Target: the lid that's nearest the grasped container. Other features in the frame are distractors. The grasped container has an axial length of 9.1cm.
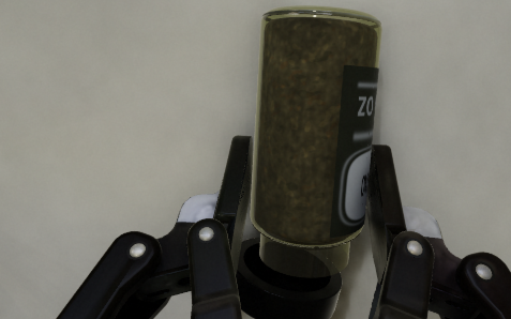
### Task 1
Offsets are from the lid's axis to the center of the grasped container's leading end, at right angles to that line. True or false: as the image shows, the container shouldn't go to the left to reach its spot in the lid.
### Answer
False
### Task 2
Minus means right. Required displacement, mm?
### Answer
5 mm
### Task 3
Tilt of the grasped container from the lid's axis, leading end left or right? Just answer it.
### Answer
Right
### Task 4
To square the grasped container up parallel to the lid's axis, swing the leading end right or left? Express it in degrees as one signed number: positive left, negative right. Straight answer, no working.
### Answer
+10
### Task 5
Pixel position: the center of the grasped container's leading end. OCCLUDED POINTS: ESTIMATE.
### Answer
[304, 254]
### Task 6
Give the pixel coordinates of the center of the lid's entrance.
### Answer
[287, 264]
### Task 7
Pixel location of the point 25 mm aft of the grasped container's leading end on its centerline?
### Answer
[308, 192]
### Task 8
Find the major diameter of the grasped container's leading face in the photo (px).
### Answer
89
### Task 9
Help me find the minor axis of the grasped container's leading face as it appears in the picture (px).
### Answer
42
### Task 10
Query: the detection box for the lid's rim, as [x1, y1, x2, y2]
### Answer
[243, 241, 330, 291]
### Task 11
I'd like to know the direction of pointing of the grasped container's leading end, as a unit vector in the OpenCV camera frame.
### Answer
[-0.07, 0.99, 0.13]
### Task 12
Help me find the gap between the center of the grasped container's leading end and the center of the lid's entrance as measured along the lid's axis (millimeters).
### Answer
6
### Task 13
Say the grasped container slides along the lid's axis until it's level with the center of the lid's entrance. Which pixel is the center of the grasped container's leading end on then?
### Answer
[300, 268]
